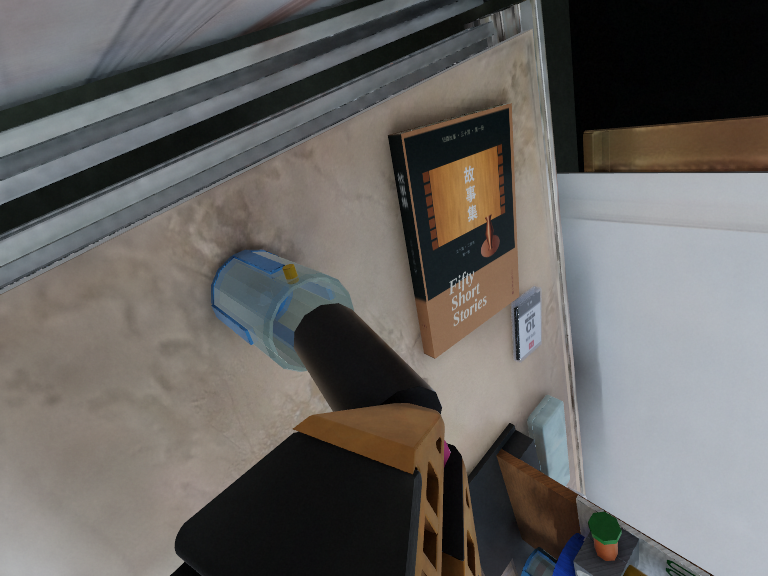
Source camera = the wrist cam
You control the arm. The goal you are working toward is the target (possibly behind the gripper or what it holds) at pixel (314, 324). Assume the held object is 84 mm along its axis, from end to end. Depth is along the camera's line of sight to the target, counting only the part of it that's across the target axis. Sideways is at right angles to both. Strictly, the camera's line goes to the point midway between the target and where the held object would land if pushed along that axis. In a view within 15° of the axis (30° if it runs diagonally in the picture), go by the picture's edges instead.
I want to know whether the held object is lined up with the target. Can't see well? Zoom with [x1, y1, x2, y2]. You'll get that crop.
[160, 220, 460, 520]
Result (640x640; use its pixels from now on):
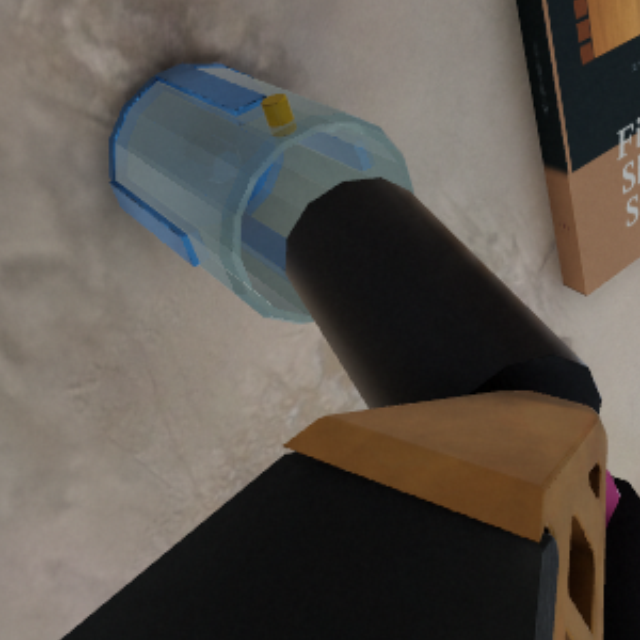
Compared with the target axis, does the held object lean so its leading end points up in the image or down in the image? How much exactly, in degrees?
12° up
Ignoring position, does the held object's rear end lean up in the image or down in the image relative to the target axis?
Down
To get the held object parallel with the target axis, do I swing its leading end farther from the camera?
No
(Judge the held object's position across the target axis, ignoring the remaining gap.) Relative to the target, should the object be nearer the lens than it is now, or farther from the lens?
Farther
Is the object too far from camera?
No
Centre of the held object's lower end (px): x=356, y=245
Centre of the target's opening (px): x=329, y=223
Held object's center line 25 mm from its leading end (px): x=403, y=303
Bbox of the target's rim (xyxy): [240, 130, 407, 315]
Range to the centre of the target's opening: 20.7 cm
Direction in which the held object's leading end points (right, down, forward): [-0.48, -0.37, 0.80]
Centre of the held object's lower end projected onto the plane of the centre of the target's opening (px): x=316, y=222
